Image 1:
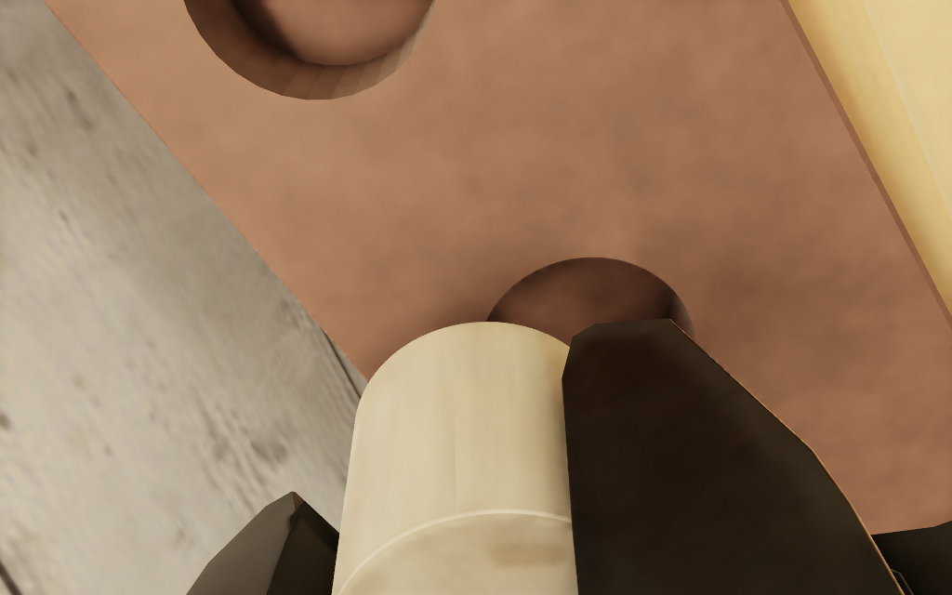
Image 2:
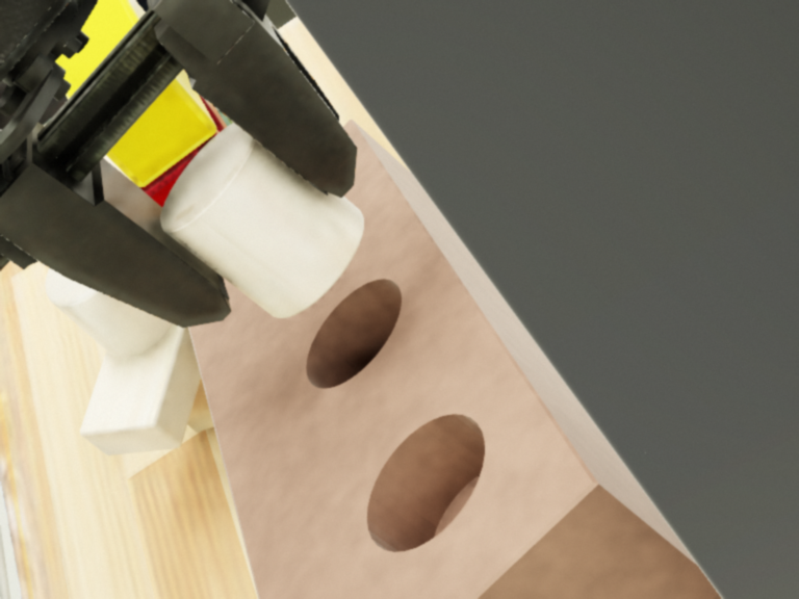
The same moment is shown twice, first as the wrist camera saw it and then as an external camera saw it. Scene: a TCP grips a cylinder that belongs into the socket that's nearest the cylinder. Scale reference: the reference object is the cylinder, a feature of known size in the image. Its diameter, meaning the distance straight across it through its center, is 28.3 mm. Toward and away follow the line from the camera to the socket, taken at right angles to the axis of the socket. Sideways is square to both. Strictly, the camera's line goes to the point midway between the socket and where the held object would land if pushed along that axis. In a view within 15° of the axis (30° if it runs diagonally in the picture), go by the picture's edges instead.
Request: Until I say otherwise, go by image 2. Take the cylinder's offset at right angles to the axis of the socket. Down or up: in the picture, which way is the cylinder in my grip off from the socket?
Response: up
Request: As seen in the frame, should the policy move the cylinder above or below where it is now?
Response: Below
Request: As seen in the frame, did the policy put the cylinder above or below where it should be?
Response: Above
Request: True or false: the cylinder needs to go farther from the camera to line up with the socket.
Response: True
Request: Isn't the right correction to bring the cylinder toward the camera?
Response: No
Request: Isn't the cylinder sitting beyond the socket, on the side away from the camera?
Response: No
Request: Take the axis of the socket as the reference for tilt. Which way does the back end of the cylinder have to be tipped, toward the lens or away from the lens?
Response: Toward the lens
